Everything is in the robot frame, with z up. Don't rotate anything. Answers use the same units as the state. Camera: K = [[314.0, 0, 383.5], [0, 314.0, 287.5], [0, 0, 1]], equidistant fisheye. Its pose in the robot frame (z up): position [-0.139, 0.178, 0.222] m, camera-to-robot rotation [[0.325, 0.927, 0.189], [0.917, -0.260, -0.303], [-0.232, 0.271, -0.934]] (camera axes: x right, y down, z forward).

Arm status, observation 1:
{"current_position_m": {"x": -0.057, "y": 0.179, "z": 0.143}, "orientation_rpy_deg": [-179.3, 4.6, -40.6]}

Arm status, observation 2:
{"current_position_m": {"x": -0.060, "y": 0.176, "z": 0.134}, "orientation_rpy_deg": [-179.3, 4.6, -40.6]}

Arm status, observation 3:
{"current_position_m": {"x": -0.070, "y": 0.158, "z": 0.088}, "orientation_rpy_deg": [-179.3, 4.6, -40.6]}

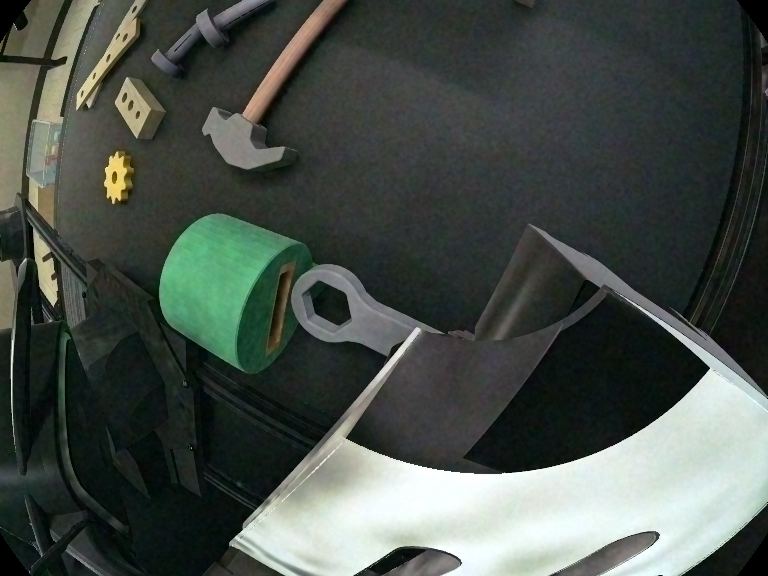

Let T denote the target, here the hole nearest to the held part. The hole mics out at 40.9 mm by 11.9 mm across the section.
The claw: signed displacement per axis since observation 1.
{"x": -0.013, "y": -0.021, "z": -0.055}

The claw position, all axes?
{"x": -0.070, "y": 0.158, "z": 0.088}

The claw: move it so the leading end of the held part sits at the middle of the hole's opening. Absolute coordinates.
{"x": -0.064, "y": 0.151, "z": 0.098}
